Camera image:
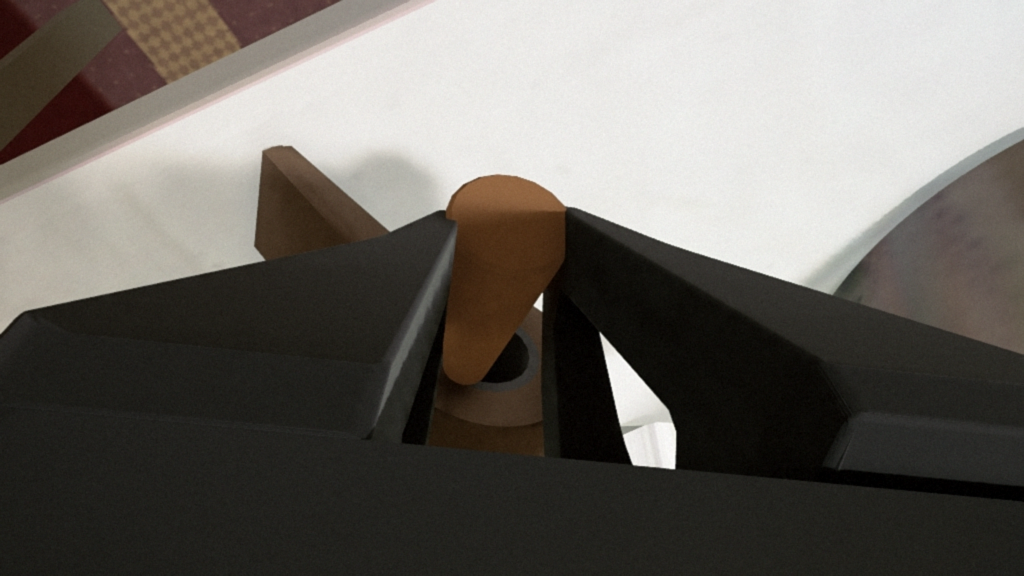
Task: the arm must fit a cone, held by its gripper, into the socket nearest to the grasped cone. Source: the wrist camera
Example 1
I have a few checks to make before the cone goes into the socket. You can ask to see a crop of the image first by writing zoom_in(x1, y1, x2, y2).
zoom_in(260, 110, 650, 500)
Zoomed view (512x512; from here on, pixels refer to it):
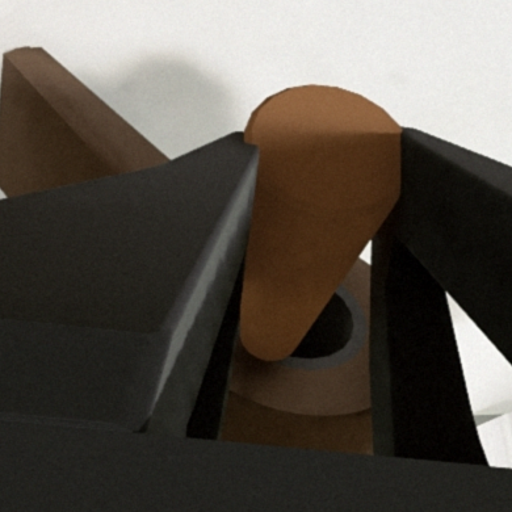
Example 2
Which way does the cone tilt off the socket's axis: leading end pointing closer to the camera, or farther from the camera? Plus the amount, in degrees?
15.9° farther
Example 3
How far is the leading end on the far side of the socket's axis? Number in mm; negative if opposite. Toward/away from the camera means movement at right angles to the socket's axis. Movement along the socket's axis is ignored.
-8
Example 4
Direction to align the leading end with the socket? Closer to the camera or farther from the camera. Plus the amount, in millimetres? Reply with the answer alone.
8 mm farther
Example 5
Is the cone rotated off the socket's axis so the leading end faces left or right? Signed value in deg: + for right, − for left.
0.3
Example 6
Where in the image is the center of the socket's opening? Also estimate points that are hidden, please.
(294, 313)
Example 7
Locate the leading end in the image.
(267, 339)
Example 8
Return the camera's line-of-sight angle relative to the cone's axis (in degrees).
30.4
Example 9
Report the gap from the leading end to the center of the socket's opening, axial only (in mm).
1
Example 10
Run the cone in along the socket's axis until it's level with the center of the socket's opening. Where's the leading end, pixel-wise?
(265, 345)
